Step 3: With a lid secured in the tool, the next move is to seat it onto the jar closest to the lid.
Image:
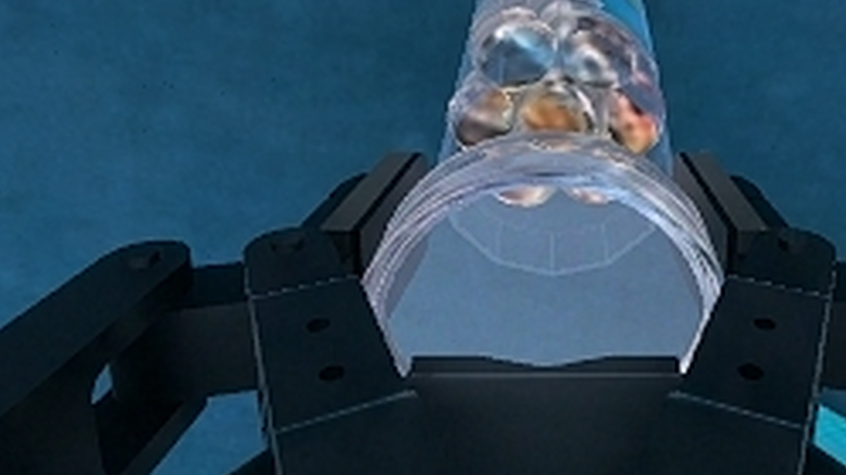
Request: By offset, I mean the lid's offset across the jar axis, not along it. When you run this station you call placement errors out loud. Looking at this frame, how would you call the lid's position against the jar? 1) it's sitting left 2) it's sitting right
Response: 1
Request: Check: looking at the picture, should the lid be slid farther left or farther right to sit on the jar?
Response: Farther right
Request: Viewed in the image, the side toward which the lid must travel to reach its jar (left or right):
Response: Right
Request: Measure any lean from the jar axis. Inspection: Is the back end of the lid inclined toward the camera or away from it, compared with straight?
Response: The back end is inclined 8° toward the camera.
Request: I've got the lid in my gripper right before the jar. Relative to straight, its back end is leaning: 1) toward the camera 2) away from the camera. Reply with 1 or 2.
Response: 1
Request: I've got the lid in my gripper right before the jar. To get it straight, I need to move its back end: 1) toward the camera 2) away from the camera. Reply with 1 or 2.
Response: 2
